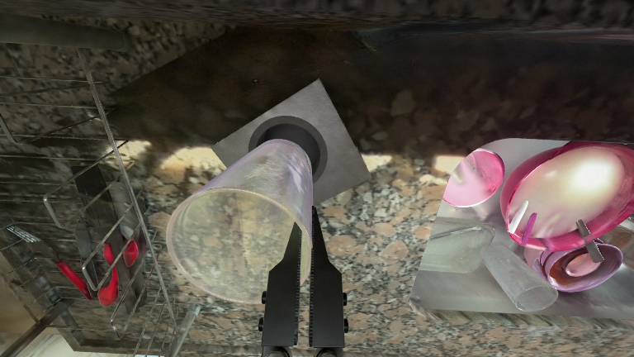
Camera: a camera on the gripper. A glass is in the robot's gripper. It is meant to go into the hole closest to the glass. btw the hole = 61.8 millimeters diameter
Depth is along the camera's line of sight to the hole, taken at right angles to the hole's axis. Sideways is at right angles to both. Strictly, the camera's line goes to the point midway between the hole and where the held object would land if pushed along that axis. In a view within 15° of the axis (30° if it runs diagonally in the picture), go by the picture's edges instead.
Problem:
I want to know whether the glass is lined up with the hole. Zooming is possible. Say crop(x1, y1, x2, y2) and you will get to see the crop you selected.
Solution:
crop(180, 130, 390, 340)
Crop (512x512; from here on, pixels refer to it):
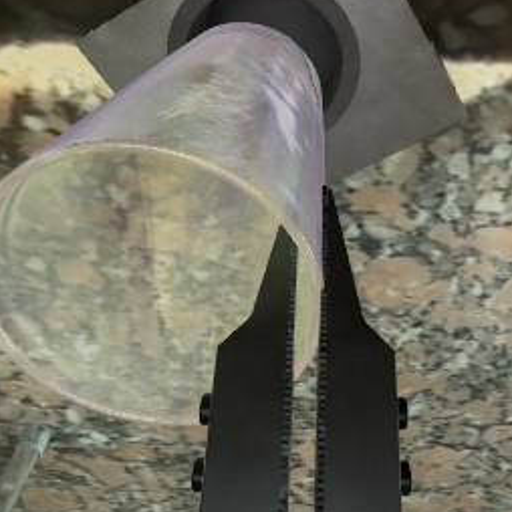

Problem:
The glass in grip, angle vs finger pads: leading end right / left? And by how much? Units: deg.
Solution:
Right, 3°

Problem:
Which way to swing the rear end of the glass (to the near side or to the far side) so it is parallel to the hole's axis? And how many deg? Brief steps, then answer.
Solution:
Leading end at (248, 93)
50 mm back along its center line: (217, 156)
If it were straight, that would be at (220, 160)
The difference has a component of 3.0 px to the near side
At about 2.94 px/mm, that's 3.0 / 2.94 = 1.0 mm
Its rear end leans asin(1.0 / 50) = 1° that way, so its leading end points to the far side
Final answer: Far side, 1°

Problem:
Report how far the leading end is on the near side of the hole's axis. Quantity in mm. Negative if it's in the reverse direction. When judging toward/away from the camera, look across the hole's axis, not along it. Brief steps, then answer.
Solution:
Leading end at (248, 93), hole at (263, 64)
Gap along the axis ≈ 13.9 mm
Pushed straight in, it lands at (253, 79)
Its miss has a component of 18.0 px to the far side
Scale that way ≈ 2.35 px/mm
Offset = 18.0 / 2.35 = 7.7 mm
Final answer: -7.7

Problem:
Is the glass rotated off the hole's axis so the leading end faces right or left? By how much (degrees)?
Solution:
Right, 1°

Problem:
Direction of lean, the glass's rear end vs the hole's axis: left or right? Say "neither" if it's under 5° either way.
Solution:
neither
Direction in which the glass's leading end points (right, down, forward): [0.03, -0.40, 0.91]
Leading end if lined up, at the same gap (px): (258, 77)
